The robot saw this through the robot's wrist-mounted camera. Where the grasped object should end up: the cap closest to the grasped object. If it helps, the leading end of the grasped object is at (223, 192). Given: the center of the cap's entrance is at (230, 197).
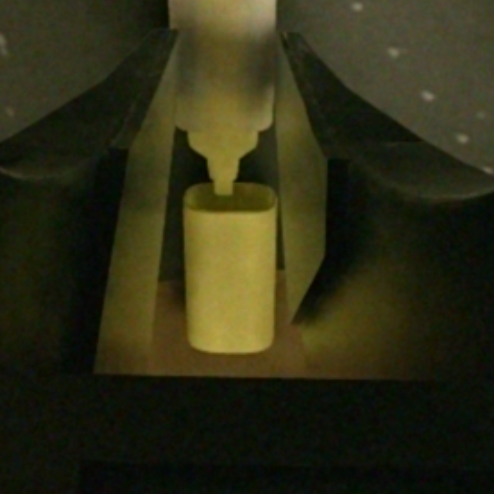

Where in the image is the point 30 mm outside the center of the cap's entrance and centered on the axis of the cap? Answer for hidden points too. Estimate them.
(229, 86)

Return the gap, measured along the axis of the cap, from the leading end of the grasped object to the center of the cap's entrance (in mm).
2 mm

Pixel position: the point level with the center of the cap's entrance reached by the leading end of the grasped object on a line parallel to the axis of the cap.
(223, 200)

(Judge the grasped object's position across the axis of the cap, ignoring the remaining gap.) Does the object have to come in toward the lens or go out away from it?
out

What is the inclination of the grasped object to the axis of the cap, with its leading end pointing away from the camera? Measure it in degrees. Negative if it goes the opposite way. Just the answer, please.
9

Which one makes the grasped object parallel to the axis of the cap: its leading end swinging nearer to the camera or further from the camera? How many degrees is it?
Nearer, 9°

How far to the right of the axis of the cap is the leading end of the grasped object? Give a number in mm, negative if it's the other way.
-2

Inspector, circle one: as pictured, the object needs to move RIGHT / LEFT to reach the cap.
Right

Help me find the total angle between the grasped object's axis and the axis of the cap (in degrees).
9°
